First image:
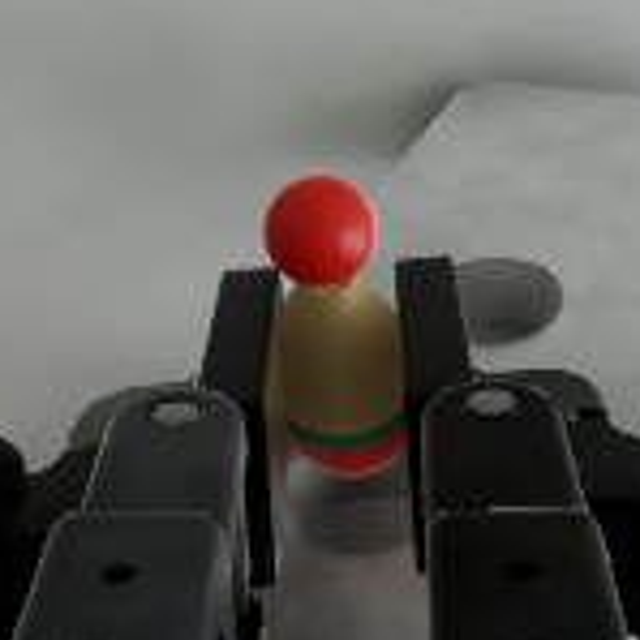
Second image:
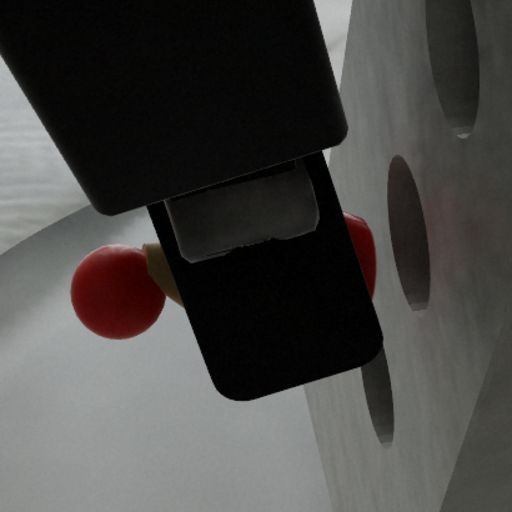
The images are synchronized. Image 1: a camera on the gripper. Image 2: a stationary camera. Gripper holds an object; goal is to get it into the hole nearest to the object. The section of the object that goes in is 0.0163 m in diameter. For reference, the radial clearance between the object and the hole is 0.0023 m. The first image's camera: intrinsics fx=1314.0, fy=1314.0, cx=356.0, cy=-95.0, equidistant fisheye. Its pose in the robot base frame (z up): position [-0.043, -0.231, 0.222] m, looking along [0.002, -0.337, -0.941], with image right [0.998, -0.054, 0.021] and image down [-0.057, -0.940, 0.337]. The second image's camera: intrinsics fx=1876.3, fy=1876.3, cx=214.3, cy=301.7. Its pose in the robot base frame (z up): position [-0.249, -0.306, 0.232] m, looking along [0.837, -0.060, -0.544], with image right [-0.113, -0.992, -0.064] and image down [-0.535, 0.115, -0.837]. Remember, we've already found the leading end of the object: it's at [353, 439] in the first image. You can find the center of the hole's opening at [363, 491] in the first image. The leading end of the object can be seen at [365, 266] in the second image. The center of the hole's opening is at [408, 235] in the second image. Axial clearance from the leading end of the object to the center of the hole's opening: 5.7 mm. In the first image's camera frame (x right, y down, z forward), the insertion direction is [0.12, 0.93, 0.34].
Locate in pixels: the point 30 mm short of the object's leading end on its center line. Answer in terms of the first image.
[324, 265]

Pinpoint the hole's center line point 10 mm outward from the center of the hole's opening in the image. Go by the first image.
[353, 433]

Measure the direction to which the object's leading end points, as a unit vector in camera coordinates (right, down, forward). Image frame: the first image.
[0.10, 0.87, 0.48]

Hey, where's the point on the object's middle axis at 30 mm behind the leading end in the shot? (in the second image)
[135, 268]

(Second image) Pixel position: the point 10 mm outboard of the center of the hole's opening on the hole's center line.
[332, 247]

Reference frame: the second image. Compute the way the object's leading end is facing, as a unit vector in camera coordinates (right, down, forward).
[0.98, -0.01, 0.19]

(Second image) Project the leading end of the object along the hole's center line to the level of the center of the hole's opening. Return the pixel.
[408, 260]

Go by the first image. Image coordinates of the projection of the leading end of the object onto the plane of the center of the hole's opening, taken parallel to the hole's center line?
[359, 472]

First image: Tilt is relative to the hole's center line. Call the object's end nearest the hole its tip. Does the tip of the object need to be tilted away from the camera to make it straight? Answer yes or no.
no

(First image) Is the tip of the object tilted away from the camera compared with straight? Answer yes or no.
yes

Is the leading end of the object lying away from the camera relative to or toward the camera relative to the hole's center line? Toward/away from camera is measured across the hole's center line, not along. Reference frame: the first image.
Away

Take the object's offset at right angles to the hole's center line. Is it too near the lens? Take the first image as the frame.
No
